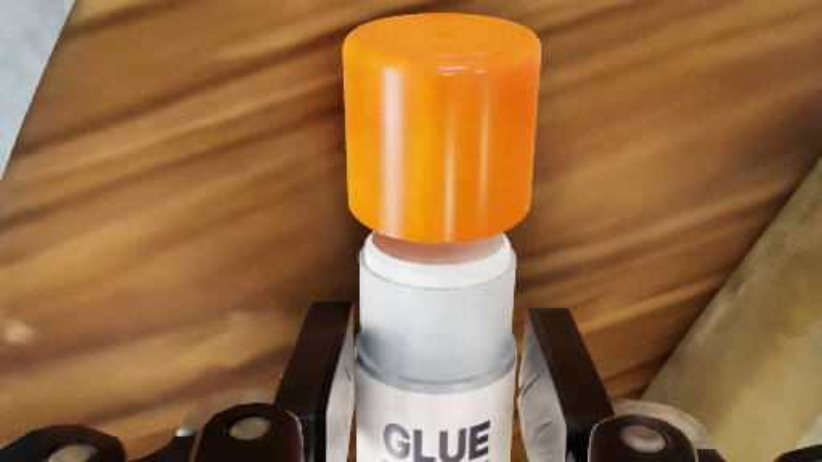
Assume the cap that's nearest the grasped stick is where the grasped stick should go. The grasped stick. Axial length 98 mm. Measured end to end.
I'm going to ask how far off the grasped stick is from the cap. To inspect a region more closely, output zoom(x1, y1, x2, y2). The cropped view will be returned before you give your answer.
zoom(160, 42, 580, 462)
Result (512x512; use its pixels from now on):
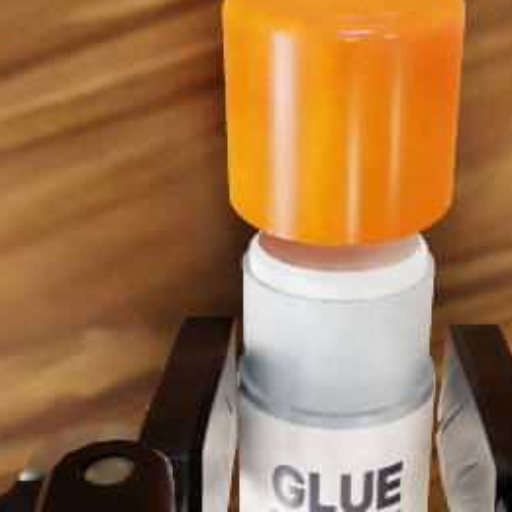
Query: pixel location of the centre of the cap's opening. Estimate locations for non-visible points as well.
(340, 193)
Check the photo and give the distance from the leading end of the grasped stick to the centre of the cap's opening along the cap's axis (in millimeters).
6.2 mm
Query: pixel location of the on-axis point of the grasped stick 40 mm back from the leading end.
(334, 495)
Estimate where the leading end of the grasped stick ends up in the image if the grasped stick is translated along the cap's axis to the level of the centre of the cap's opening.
(339, 192)
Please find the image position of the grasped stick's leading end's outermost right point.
(428, 238)
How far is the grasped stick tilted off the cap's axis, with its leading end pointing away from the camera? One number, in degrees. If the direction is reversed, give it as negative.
+6
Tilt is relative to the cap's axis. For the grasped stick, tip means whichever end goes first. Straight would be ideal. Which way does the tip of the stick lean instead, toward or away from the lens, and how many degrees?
Away from the lens, 6°
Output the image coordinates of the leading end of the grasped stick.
(338, 236)
